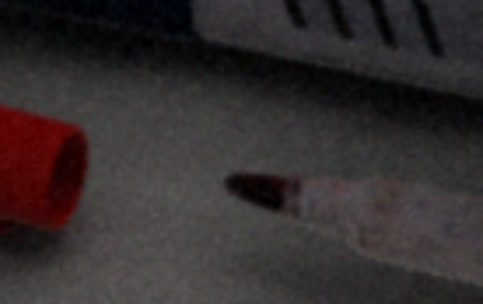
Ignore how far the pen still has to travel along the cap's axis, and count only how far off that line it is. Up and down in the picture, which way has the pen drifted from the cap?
Up
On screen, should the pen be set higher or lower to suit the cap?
lower
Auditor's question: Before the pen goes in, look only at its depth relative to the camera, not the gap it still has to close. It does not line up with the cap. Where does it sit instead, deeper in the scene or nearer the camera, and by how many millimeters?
Nearer the camera, 2.5 mm
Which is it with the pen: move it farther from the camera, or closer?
Move it farther from the camera, 2.5 mm.
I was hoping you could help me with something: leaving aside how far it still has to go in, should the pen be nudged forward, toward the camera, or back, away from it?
back
